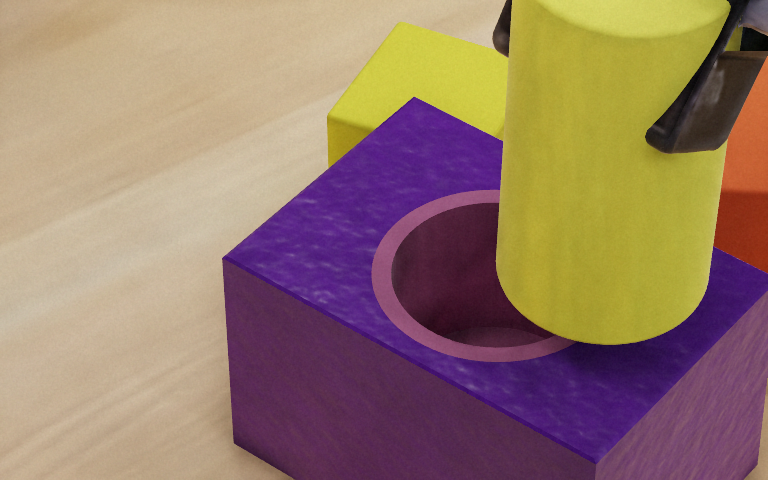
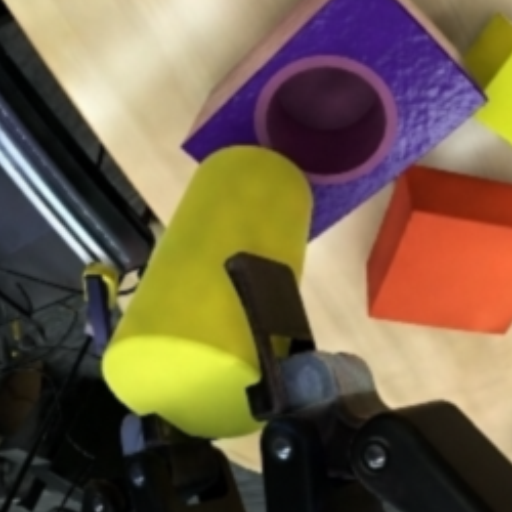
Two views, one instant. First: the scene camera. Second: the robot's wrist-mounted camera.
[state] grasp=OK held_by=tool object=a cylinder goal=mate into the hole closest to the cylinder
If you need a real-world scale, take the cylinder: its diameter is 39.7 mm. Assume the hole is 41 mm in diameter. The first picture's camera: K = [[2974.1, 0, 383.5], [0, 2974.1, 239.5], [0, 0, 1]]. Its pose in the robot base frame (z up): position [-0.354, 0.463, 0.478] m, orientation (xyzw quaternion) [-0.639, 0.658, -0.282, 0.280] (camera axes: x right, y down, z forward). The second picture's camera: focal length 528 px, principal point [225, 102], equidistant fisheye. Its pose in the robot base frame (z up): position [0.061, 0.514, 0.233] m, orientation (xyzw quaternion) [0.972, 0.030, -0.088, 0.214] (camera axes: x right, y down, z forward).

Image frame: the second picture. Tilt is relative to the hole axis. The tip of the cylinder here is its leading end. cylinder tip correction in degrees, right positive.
-2

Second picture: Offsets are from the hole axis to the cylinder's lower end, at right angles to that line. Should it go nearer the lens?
Yes

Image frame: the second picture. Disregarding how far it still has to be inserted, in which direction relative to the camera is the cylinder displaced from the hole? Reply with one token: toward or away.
away

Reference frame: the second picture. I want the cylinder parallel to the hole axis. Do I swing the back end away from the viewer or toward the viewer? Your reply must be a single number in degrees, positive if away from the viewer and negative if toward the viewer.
-1

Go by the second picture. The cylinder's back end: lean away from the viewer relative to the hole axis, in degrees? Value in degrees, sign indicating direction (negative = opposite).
1
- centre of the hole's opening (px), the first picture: [495, 273]
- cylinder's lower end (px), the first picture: [601, 269]
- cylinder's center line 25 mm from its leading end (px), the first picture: [611, 172]
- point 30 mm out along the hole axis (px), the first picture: [498, 159]
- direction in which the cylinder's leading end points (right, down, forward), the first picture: [-0.02, 0.70, 0.71]
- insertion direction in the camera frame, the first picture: [0.01, 0.73, 0.68]
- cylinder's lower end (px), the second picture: [251, 196]
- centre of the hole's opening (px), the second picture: [325, 123]
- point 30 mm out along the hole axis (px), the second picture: [324, 170]
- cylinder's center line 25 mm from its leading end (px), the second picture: [235, 247]
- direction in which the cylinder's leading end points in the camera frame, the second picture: [0.22, -0.43, 0.88]
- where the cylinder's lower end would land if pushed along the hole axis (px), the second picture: [259, 163]
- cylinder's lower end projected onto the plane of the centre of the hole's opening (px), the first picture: [597, 349]
